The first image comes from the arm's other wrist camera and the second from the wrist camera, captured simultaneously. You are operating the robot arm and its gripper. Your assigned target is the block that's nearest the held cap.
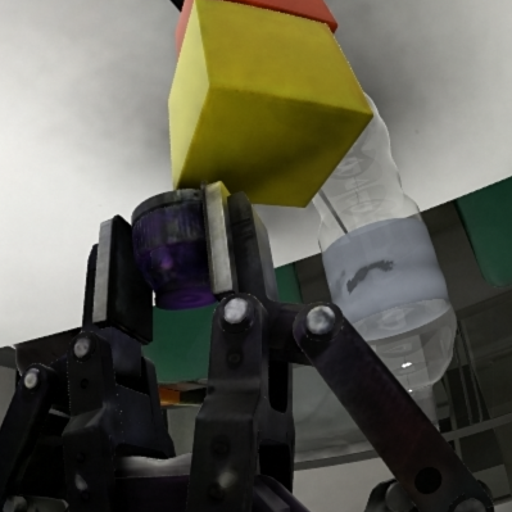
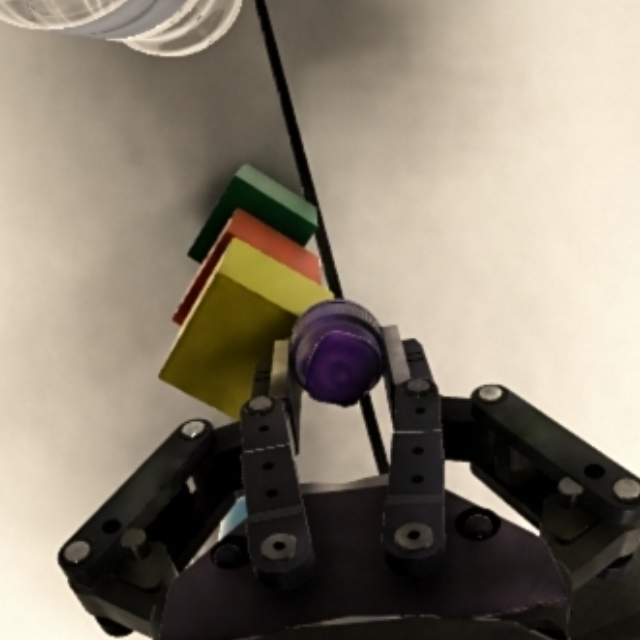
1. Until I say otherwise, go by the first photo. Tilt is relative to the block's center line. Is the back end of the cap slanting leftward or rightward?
It slants rightward.
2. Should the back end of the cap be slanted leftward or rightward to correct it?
It should be slanted leftward.
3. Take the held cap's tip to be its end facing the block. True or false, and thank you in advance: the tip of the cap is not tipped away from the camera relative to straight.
True
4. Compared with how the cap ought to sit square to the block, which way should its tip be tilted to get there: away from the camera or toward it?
Away from the camera
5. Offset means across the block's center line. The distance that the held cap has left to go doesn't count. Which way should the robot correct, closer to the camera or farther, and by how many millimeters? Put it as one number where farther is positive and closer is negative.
-15.5 mm
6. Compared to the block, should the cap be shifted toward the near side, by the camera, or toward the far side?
Toward the near side, 15.5 mm.
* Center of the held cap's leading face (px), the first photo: [179, 214]
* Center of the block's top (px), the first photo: [268, 159]
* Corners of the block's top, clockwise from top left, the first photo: [210, 85], [376, 115], [306, 209], [172, 200]
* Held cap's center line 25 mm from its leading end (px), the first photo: [188, 287]
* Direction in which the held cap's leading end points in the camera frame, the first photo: [-0.11, -0.88, 0.46]
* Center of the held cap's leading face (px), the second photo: [337, 342]
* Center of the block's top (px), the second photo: [245, 360]
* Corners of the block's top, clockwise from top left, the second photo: [217, 270], [340, 339], [272, 439], [156, 378]
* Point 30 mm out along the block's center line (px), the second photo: [236, 402]
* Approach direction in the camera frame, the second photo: [-0.05, -0.24, 0.97]
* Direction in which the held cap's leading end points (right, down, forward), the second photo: [-0.02, -0.16, 0.99]
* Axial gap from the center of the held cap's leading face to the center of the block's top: 5.5 mm
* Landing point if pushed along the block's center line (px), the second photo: [336, 335]
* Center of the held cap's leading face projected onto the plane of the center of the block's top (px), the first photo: [178, 201]
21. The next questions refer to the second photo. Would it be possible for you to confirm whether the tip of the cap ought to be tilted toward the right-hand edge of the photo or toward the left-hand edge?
It ought to be tilted toward the left-hand edge.
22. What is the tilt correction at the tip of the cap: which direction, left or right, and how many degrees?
Left, 2°
